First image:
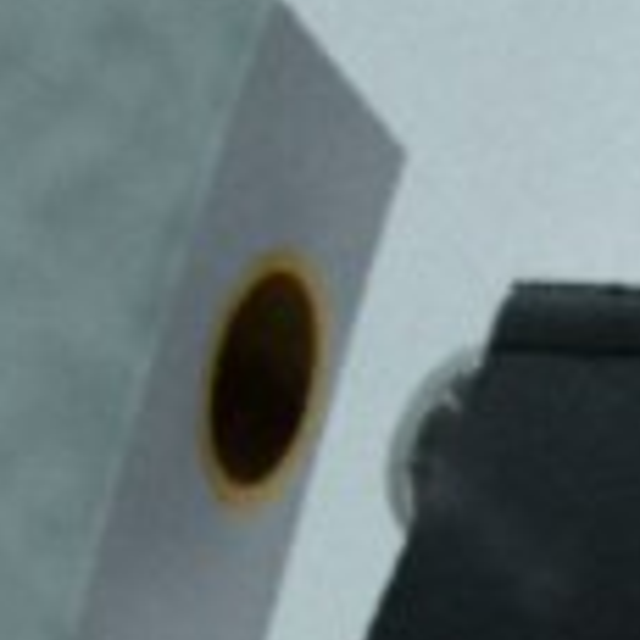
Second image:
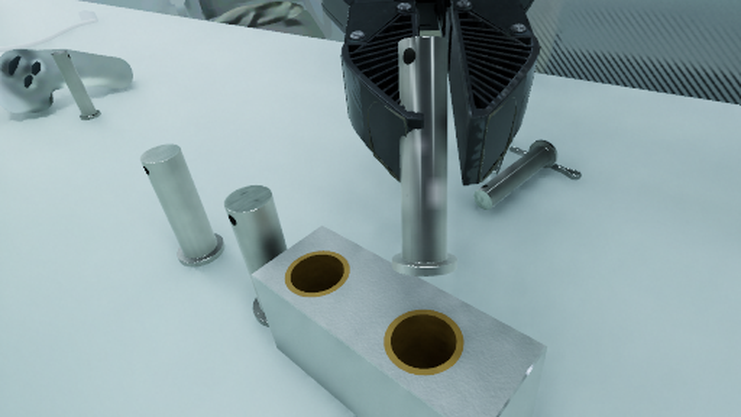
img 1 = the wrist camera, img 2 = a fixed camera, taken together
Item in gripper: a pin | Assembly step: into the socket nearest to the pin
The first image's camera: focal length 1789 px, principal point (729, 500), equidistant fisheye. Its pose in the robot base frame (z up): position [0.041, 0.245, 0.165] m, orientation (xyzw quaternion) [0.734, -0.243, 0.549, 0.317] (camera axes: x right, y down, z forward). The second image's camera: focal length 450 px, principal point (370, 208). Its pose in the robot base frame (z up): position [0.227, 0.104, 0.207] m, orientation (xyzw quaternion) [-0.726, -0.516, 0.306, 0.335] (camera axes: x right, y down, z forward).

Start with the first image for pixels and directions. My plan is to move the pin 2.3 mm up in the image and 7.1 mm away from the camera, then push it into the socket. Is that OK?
Not yet. Swing the pin's rear end 10.9 degrees up in the image and 25.9 degrees away from the camera, pivoting on its leading end. Then make that move, and slide it straight in.

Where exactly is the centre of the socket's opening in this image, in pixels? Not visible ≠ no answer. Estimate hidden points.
(265, 379)

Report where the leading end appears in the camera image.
(474, 448)

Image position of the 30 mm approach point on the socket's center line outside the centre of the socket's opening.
(565, 439)

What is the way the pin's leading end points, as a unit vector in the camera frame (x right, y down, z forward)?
[-0.73, -0.35, 0.59]

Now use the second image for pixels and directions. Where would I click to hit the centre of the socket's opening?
(423, 340)

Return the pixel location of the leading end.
(424, 267)

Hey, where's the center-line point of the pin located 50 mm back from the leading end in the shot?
(423, 92)

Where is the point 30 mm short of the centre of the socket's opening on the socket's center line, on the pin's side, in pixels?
(420, 270)

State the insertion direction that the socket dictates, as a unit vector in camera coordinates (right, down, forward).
[0.10, 0.80, 0.59]

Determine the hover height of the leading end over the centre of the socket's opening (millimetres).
24.3 mm

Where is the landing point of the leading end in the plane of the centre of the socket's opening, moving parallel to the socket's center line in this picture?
(426, 321)

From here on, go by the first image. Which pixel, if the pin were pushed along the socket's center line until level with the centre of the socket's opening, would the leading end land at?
(225, 396)

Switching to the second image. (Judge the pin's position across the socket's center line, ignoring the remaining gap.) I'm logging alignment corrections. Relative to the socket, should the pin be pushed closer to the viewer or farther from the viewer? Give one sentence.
It should be pushed closer to the viewer.

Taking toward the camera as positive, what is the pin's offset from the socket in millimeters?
-7.4 mm
